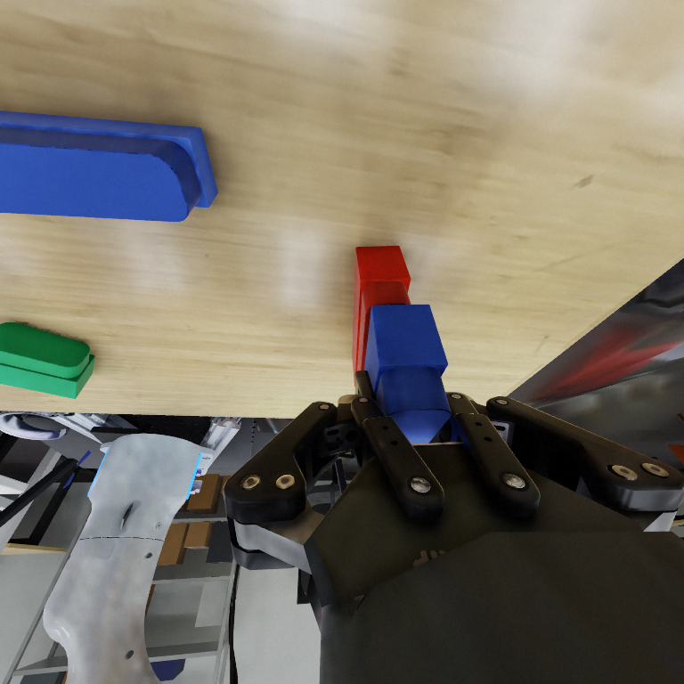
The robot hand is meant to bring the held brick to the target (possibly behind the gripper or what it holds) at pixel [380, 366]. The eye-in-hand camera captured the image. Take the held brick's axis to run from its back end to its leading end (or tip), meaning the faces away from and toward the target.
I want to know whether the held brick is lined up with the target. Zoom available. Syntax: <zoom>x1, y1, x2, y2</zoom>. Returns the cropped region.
<zoom>330, 260, 530, 460</zoom>
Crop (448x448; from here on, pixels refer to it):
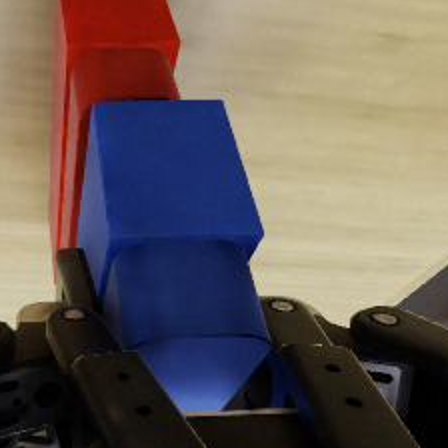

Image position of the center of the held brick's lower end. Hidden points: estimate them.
[124, 241]

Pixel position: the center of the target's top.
[111, 239]

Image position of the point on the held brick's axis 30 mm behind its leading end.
[137, 330]

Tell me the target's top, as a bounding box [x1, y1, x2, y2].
[60, 95, 193, 327]

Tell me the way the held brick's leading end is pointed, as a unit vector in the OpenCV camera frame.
[-0.02, -0.79, 0.61]

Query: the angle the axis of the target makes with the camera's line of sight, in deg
56°

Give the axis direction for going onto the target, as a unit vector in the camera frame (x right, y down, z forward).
[-0.04, -0.76, 0.64]

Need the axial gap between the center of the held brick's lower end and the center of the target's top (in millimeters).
3.7 mm

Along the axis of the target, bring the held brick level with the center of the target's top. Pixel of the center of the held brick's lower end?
[122, 232]

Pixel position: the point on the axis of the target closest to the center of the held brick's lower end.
[113, 248]

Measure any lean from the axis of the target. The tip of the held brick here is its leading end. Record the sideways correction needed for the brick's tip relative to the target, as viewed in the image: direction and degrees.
Left, 2°

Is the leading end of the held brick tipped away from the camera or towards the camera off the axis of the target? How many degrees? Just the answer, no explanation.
towards, 2°

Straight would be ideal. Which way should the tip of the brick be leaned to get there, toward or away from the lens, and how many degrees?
Away from the lens, 2°

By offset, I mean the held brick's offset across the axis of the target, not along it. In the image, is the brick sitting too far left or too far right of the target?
Right
